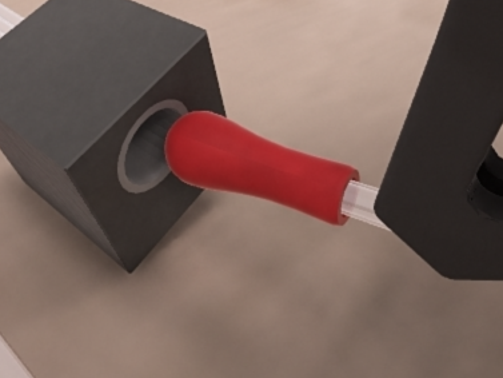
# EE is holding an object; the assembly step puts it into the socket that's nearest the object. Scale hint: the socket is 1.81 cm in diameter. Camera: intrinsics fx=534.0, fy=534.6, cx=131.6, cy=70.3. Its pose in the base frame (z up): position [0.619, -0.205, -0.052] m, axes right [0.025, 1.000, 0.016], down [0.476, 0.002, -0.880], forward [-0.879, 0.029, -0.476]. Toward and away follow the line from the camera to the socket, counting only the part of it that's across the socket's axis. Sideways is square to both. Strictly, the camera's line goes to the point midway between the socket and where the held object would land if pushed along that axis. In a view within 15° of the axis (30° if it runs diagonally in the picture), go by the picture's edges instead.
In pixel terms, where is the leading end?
(172, 138)
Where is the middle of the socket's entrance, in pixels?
(155, 146)
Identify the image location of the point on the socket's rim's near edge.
(133, 134)
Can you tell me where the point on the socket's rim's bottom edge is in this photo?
(133, 184)
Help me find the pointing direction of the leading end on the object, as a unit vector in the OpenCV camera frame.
[-0.76, -0.19, 0.63]
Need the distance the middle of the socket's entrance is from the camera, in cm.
11.5 cm
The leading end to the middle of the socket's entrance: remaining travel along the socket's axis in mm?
1.4 mm
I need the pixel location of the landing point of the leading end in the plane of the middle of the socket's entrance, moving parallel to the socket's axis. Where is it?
(167, 135)
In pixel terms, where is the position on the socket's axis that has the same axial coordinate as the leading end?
(160, 149)
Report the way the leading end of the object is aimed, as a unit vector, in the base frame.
[-0.66, -0.74, -0.14]
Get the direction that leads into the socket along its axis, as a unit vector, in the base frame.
[-0.74, -0.67, 0.00]
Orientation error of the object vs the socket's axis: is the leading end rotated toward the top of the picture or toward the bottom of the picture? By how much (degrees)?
Down, 10.2°
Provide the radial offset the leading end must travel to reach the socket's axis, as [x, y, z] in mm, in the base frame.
[2.4, -2.7, -1.2]
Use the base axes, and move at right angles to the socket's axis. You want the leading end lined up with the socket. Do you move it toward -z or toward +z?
-z
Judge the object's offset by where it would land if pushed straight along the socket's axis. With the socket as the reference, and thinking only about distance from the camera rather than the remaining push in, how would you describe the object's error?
Further from the camera than the target
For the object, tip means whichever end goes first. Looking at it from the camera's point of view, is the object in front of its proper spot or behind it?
behind
